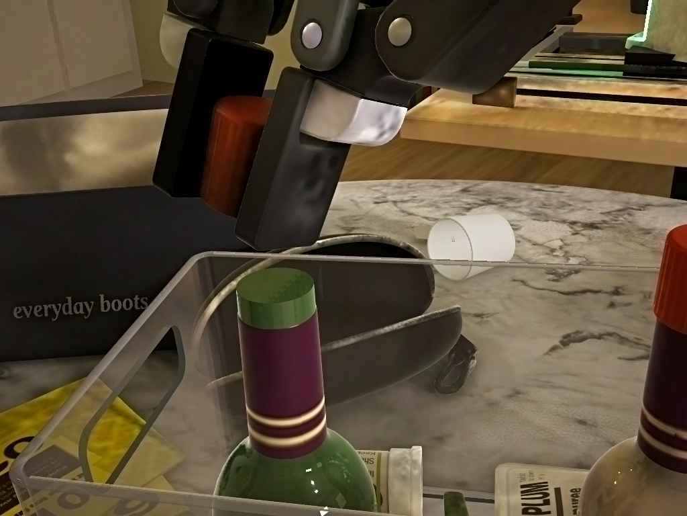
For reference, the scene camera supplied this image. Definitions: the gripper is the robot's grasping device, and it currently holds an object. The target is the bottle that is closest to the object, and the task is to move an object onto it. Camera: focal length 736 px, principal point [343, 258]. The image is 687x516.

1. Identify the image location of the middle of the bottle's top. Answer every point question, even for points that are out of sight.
[275, 284]

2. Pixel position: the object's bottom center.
[251, 201]

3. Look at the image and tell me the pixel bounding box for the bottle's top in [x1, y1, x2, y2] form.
[235, 267, 313, 303]

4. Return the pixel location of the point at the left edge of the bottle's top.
[235, 288]

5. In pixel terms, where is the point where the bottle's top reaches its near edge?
[277, 302]

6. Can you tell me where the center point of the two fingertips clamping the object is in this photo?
[232, 214]

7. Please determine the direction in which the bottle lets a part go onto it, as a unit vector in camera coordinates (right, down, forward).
[0.04, 0.90, 0.42]

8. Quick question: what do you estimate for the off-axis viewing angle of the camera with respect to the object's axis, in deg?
67

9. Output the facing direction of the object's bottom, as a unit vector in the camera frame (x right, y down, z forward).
[-0.22, 0.88, 0.43]

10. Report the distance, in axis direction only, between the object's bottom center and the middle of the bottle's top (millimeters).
28

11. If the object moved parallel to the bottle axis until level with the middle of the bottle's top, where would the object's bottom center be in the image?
[261, 306]

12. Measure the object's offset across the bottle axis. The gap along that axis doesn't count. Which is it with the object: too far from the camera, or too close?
Too close to the camera, 11 mm.

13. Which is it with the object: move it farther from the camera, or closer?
Move it farther from the camera, 11 mm.

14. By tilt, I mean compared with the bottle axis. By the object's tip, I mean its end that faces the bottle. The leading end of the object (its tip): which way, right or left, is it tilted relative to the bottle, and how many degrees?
Left, 15°

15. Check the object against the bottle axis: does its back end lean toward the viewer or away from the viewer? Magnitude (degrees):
3° toward

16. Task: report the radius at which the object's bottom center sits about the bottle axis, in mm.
12
